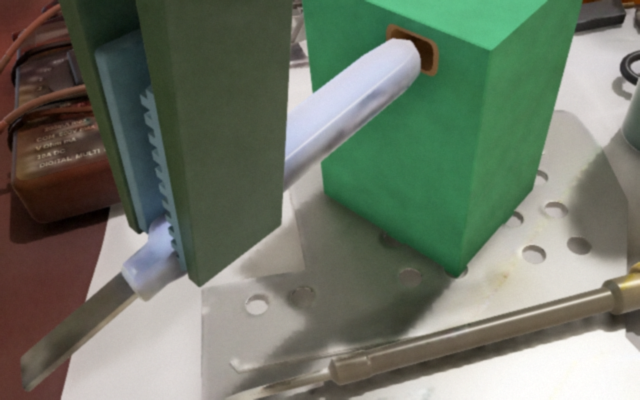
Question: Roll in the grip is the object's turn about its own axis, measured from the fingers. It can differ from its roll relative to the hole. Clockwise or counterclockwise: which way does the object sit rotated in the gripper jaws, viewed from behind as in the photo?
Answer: Counterclockwise
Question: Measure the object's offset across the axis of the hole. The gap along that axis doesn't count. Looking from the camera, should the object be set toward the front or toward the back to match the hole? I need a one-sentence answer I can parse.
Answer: It should be set toward the back.
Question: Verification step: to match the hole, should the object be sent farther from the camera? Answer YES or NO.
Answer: YES
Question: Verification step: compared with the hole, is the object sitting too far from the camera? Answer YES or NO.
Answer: NO
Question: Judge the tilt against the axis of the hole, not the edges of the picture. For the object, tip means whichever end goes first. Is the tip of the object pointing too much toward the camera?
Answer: Yes
